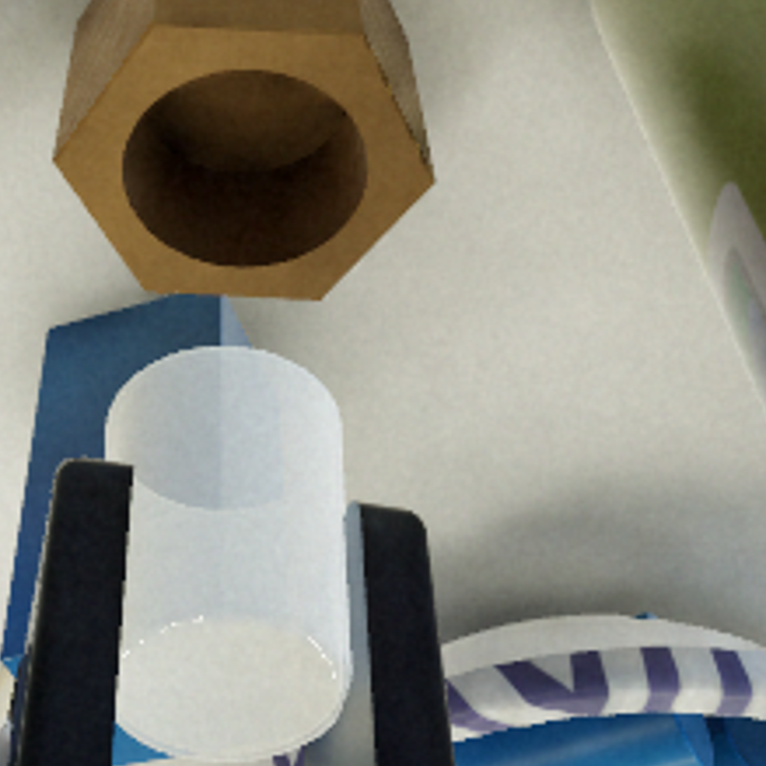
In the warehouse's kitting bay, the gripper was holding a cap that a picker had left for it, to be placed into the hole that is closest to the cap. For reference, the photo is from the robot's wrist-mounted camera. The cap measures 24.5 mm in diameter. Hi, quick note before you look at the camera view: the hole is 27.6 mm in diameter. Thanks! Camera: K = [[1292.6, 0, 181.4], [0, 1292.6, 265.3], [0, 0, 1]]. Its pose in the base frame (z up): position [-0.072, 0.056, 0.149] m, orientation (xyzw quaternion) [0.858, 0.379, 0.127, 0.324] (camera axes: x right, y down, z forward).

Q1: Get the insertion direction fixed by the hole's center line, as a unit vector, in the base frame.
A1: [0.00, 0.00, -1.00]
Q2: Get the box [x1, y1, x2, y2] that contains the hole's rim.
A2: [121, 69, 367, 267]
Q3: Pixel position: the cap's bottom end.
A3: (223, 434)
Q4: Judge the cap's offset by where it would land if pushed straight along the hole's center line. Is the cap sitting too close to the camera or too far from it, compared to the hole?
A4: Too far
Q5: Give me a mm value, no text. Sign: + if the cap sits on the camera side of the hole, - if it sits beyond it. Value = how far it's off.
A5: -14
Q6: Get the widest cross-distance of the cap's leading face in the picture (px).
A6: 235 px
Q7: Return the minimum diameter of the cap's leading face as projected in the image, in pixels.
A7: 169 px
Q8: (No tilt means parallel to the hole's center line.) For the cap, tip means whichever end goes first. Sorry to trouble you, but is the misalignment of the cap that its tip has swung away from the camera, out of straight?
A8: Yes
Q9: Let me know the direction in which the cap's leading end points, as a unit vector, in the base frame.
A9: [0.04, -0.05, -1.00]
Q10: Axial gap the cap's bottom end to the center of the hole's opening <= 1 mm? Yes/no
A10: No
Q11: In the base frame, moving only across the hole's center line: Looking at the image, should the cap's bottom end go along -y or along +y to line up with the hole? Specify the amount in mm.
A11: +y, 11 mm
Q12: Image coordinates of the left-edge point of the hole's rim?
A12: (122, 175)
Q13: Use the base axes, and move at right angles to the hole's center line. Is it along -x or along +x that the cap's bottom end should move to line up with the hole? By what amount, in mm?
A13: -x, 9 mm
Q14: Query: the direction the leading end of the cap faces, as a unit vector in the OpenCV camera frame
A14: [0.02, -0.60, 0.80]
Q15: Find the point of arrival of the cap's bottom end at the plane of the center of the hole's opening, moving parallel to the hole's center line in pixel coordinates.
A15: (224, 269)
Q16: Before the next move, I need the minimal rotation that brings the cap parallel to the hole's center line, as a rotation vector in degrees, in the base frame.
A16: [3, 2, 0]
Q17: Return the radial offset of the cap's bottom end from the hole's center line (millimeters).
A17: 14 mm
